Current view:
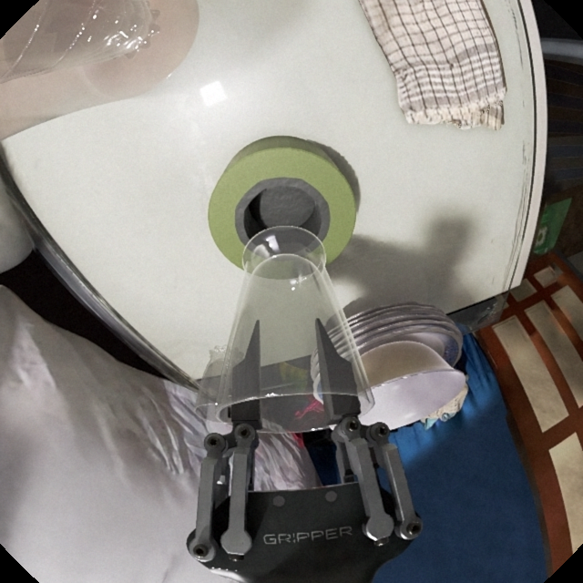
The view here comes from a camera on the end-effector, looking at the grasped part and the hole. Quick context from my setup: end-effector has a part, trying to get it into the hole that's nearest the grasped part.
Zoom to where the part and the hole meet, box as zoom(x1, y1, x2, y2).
zoom(100, 120, 460, 480)
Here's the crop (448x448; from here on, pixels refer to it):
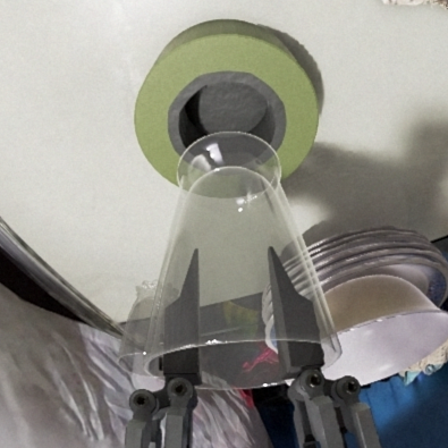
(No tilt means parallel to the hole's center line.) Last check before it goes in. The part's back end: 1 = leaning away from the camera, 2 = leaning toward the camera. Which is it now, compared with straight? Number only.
1
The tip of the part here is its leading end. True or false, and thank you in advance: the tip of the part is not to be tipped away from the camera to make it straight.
False
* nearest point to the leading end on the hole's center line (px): (228, 153)
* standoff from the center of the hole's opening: 31 mm
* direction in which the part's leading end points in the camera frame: [-0.07, -0.76, 0.65]
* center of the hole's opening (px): (227, 126)
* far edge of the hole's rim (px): (229, 167)
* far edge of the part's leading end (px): (230, 204)
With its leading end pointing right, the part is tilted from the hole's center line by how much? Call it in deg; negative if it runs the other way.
0
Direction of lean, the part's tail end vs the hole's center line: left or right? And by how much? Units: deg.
0°
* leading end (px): (228, 171)
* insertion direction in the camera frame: [-0.06, -0.68, 0.73]
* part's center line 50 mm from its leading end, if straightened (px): (232, 236)
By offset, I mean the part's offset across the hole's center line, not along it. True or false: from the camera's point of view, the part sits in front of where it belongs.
False
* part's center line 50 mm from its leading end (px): (234, 244)
